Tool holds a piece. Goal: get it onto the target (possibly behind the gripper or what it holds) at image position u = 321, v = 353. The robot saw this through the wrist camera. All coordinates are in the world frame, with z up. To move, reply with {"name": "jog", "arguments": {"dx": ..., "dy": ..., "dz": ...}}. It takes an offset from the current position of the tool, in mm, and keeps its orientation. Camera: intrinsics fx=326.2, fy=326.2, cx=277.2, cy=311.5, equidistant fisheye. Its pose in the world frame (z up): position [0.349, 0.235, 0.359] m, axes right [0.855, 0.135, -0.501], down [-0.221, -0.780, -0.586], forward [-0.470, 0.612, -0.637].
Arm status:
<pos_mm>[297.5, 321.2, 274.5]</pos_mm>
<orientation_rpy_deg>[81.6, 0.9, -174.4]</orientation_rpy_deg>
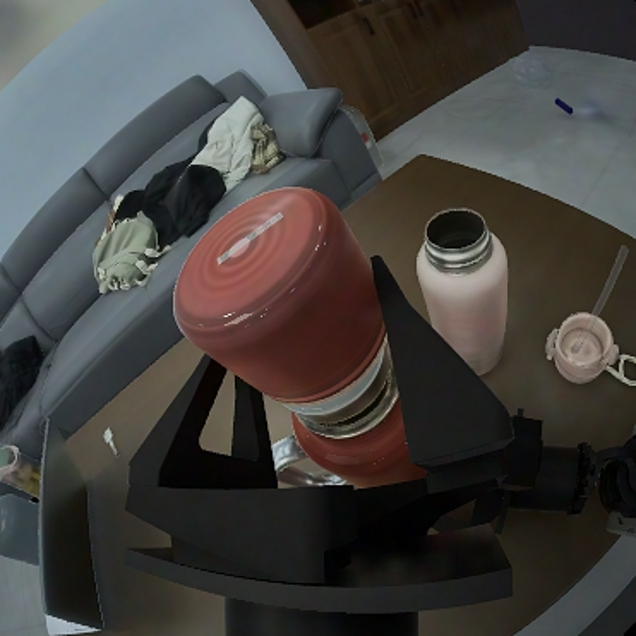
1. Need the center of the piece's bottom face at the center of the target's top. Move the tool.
{"name": "jog", "arguments": {"dx": 0.3, "dy": -6.3, "dz": -8.5}}
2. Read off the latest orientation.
[81.6, 0.9, -174.4]
